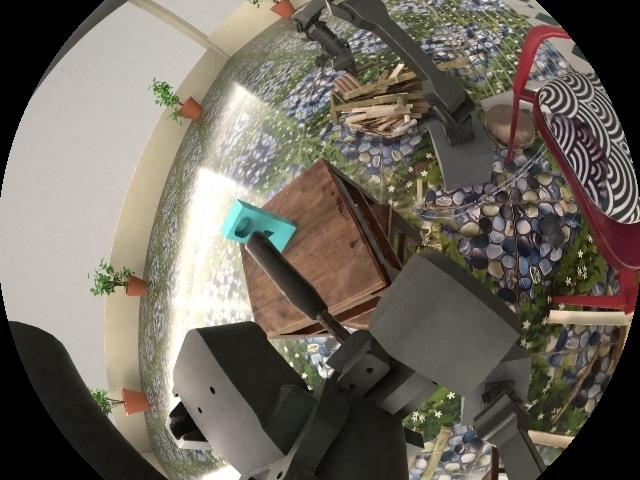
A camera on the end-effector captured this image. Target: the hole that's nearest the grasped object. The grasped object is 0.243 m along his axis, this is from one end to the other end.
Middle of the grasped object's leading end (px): [254, 240]
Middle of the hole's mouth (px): [244, 227]
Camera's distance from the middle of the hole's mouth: 29.0 cm
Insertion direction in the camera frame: [-0.61, -0.53, 0.59]
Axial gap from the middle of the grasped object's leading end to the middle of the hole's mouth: 24 mm
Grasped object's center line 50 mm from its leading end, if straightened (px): [273, 265]
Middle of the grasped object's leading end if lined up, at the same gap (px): [252, 237]
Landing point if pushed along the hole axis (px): [246, 230]

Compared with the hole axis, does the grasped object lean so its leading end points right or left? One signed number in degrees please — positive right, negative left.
-2

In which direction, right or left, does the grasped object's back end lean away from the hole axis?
Right

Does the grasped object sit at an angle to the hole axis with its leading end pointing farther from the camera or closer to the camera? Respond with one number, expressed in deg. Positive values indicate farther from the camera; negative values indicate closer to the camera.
-1

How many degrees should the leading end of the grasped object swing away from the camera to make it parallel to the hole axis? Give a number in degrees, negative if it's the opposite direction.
+1

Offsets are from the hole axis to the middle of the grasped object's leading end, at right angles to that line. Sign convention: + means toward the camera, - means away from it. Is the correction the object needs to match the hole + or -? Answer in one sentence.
The correction is +.

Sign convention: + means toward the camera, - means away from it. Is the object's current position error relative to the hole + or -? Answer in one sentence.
The error is -.
